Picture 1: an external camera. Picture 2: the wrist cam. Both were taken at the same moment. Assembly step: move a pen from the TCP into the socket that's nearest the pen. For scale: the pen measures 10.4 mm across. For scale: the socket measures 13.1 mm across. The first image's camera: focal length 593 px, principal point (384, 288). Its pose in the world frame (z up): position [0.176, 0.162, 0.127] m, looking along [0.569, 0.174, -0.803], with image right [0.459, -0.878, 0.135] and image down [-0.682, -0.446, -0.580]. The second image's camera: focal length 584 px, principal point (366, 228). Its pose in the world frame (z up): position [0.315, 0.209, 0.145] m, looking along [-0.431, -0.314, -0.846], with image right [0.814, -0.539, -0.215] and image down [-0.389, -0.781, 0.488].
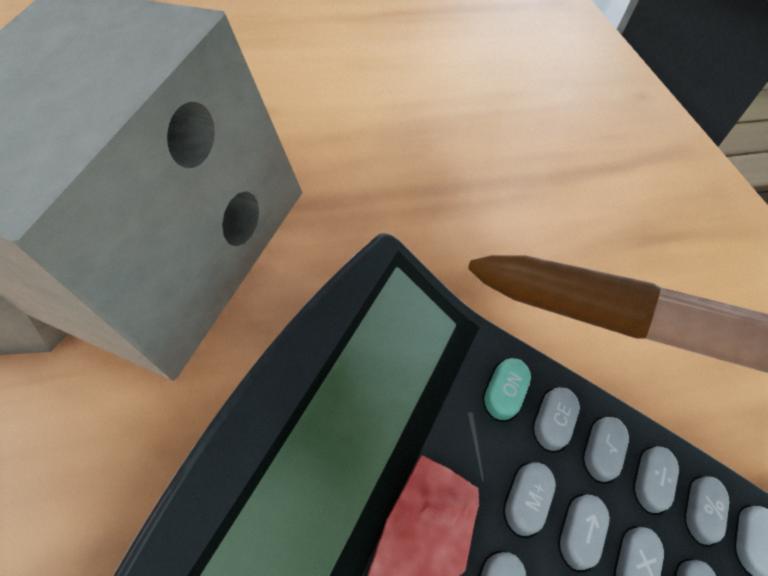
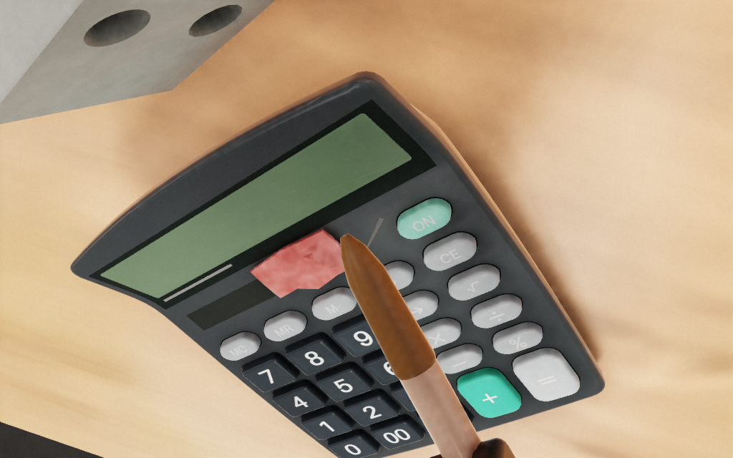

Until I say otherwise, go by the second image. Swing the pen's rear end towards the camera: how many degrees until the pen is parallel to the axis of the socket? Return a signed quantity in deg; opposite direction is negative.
-1
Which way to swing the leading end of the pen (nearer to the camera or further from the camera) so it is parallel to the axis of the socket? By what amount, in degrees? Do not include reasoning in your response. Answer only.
1° nearer
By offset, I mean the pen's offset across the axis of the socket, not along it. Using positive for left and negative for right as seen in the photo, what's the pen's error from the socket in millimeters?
-2.7 mm
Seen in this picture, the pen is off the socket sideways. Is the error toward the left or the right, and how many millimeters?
Toward the right, 2.7 mm
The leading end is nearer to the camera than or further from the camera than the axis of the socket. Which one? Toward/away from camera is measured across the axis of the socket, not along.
Nearer
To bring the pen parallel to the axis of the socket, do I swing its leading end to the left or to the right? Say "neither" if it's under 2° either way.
neither
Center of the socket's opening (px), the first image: (241, 219)
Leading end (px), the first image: (470, 264)
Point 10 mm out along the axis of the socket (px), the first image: (276, 229)
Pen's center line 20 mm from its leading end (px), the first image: (571, 291)
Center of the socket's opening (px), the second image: (215, 21)
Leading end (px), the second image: (344, 235)
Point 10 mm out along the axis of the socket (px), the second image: (237, 62)
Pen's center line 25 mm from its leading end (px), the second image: (397, 332)
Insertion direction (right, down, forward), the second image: [-0.47, -0.88, -0.09]
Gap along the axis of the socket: 54.7 mm
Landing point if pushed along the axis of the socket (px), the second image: (223, 10)
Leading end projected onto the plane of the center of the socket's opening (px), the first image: (249, 201)
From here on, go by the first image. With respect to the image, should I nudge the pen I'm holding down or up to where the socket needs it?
down
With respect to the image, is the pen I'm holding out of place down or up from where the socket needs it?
up
